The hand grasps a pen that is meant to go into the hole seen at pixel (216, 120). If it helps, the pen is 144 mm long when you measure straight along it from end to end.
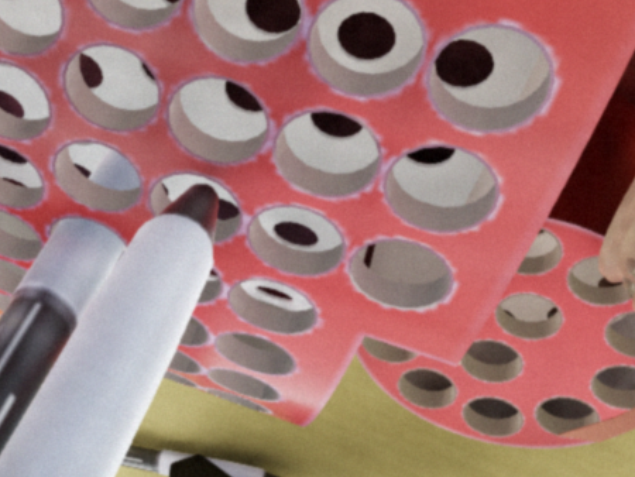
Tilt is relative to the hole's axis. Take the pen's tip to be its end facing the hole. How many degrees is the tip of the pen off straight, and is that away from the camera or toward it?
2°, away from the camera
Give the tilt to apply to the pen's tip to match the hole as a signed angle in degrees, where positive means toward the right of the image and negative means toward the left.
-3°
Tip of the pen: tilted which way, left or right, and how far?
3° to the right
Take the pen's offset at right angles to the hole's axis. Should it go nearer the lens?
Yes
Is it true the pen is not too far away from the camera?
No
